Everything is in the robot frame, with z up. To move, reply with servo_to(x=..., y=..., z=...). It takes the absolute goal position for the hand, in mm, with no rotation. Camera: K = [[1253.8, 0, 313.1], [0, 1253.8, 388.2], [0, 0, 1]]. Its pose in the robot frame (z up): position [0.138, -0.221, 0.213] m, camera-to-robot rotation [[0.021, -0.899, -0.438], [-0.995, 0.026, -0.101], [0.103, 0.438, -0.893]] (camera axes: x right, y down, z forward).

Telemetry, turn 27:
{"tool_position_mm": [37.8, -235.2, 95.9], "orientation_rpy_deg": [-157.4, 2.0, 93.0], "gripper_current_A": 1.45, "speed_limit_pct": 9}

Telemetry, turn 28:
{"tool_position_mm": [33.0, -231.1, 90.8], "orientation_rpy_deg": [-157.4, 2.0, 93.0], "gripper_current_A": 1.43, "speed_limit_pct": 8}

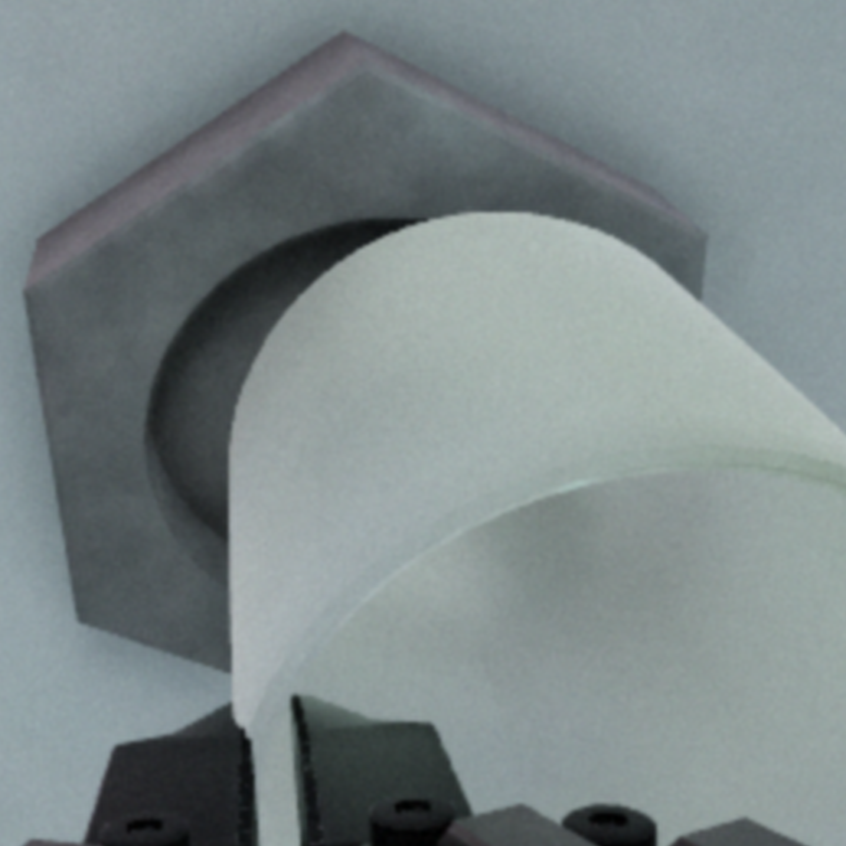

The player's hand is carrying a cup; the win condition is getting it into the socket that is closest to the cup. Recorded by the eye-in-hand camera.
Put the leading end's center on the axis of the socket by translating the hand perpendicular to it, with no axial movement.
servo_to(x=23.4, y=-219.2, z=90.8)
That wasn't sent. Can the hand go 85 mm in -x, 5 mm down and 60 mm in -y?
servo_to(x=-52.0, y=-291.1, z=85.8)
